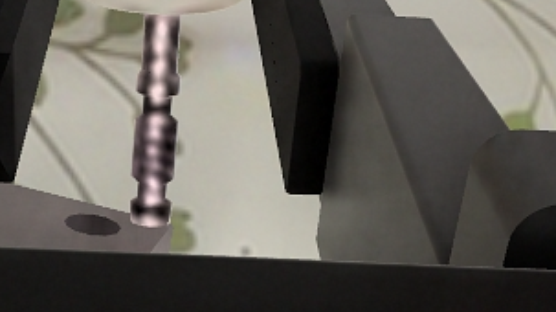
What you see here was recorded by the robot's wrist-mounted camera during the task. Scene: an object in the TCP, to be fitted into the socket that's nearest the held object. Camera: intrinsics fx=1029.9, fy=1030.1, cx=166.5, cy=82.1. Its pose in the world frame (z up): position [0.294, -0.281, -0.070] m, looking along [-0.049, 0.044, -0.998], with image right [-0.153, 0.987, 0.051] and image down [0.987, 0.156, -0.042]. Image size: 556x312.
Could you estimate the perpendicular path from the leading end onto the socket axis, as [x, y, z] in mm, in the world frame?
[-1.5, -7.0, -5.2]

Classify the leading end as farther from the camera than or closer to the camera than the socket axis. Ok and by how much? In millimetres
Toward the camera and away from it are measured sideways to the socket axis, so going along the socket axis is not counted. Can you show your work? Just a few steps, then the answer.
Leading end at (150, 221), socket at (92, 224)
Gap along the axis ≈ 3.7 mm
Pushed straight in, it lands at (145, 248)
Its miss has a component of 15.4 px closer to the camera
Scale that way ≈ 2.95 px/mm
Offset = 15.4 / 2.95 = 5.2 mm
Answer: 5.2 mm closer

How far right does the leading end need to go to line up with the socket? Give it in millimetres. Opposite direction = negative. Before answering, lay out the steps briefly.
Leading end at (150, 221), socket at (92, 224)
Gap along the axis ≈ 3.7 mm
Pushed straight in, it lands at (145, 248)
Its miss has a component of 56.1 px right
Scale that way ≈ 7.84 px/mm
Offset = 56.1 / 7.84 = 7.2 mm
Answer: -7.2

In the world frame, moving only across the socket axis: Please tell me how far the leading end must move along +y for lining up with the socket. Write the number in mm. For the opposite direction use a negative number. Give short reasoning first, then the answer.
Move right ≈ -7.2 mm, along [0.01, 1.00, 0.02]
Move farther from the camera ≈ 5.2 mm, along [-0.27, 0.02, -0.96]
y: -7.2 × 1.0 + 5.2 × 0.02 = -7.1 mm
Answer: -7.1

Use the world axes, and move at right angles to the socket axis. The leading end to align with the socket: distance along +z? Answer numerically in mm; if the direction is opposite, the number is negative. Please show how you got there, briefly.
Move right ≈ -7.2 mm, along [0.01, 1.00, 0.02]
Move farther from the camera ≈ 5.2 mm, along [-0.27, 0.02, -0.96]
z: -7.2 × 0.02 + 5.2 × -0.96 = -5.1 mm
Answer: -5.1

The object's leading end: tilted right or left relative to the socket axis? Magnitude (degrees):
6 deg right

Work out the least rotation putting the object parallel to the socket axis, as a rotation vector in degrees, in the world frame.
[-2, 4, -6]

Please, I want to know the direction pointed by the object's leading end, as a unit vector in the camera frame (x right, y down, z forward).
[-0.05, 0.99, 0.16]
